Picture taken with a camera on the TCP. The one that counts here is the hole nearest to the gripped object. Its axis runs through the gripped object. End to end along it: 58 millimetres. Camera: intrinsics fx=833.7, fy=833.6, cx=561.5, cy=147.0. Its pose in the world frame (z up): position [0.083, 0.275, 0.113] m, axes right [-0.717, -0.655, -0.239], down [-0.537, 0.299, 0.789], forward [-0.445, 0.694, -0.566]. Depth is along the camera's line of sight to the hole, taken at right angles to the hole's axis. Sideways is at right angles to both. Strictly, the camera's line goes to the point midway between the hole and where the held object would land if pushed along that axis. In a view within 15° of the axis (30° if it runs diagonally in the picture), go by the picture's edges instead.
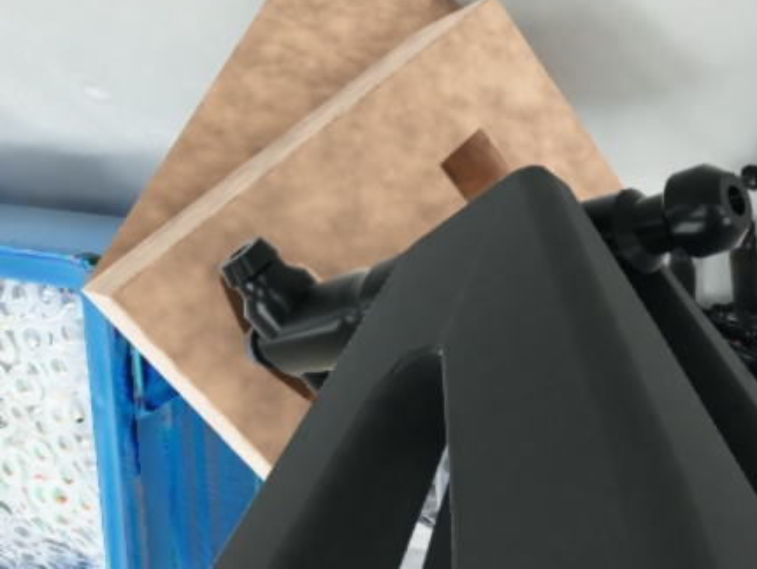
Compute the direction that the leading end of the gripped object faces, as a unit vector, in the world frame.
[0.09, 0.99, 0.06]
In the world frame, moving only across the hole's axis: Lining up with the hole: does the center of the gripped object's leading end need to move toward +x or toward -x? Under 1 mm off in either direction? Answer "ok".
-x
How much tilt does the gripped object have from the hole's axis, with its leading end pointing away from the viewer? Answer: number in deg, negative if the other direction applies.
-9
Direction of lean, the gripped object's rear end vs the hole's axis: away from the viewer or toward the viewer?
Away
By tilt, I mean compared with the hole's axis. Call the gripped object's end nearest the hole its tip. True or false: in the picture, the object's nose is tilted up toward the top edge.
False
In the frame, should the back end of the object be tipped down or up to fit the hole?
down
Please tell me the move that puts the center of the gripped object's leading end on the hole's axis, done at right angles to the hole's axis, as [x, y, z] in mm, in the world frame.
[-10.2, -1.1, -4.6]
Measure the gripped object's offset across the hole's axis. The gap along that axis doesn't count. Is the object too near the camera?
Yes
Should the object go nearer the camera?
No
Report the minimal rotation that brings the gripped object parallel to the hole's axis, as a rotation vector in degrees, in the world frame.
[-17, 1, 5]
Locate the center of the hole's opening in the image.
[306, 331]
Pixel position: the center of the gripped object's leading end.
[264, 344]
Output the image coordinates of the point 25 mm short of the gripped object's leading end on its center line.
[410, 300]
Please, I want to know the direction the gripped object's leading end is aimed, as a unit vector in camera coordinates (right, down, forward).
[-0.73, 0.30, 0.61]
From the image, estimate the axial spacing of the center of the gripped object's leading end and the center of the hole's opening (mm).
20
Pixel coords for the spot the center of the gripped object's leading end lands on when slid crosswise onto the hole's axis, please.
[365, 344]
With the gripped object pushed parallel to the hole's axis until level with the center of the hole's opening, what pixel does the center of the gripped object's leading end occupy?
[217, 331]
